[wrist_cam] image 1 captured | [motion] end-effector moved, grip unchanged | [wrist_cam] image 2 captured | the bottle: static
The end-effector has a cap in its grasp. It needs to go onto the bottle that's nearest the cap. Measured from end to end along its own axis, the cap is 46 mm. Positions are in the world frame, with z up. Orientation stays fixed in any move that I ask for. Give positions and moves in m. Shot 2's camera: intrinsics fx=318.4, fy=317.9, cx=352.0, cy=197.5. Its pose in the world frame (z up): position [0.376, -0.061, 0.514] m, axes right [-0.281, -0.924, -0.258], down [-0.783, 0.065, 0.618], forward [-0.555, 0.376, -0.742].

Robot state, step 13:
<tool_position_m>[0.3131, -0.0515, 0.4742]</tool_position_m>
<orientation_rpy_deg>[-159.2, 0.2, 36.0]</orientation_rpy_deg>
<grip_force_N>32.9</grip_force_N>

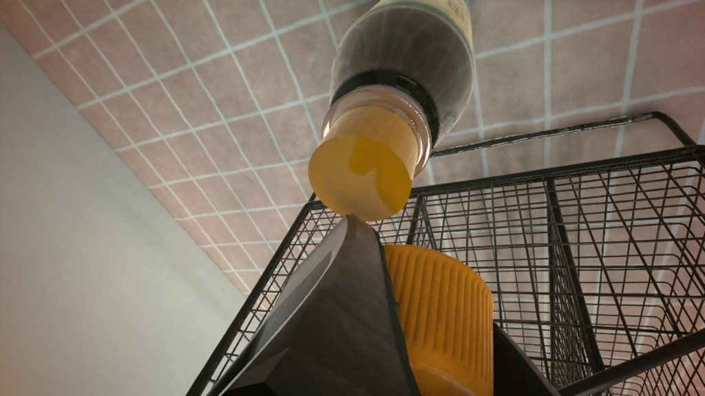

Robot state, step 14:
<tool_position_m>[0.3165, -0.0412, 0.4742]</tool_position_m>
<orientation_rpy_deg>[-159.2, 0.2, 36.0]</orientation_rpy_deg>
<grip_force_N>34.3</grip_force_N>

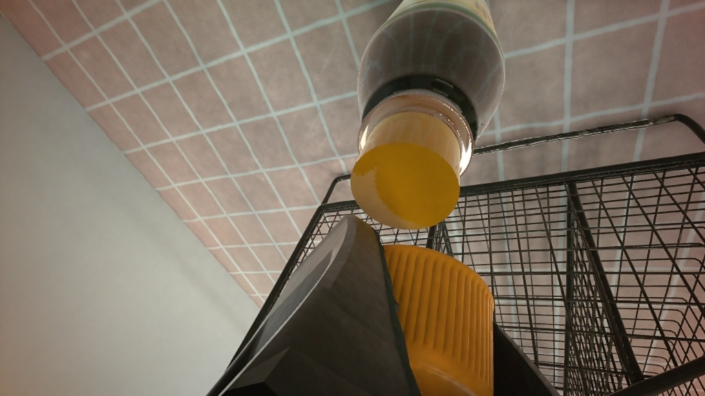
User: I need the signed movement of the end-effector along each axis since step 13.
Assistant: [0.0034, 0.0103, 0.0000]
